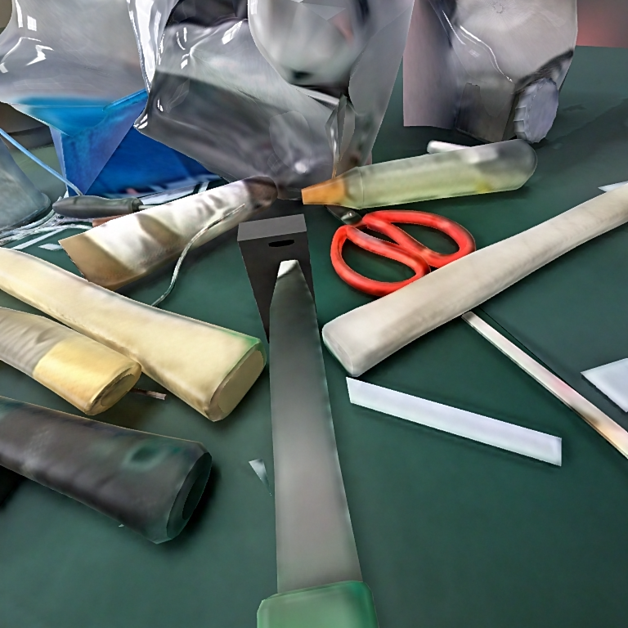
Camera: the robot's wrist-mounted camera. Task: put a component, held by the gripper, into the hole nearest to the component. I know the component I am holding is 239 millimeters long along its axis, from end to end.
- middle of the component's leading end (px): (289, 261)
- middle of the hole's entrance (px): (281, 243)
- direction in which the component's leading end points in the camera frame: [-0.13, -0.68, 0.72]
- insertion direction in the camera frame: [-0.12, -0.69, 0.71]
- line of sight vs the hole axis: 31 degrees
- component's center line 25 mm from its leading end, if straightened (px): (292, 294)
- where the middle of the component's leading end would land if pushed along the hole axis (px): (289, 259)
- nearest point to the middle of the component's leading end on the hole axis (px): (281, 245)

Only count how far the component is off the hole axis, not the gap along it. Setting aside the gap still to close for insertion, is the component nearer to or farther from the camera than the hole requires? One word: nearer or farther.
farther

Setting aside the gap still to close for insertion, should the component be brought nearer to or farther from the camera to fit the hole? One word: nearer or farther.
nearer

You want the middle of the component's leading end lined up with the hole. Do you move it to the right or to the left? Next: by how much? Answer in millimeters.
3 mm left

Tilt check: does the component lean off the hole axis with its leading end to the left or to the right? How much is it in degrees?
1 degree left
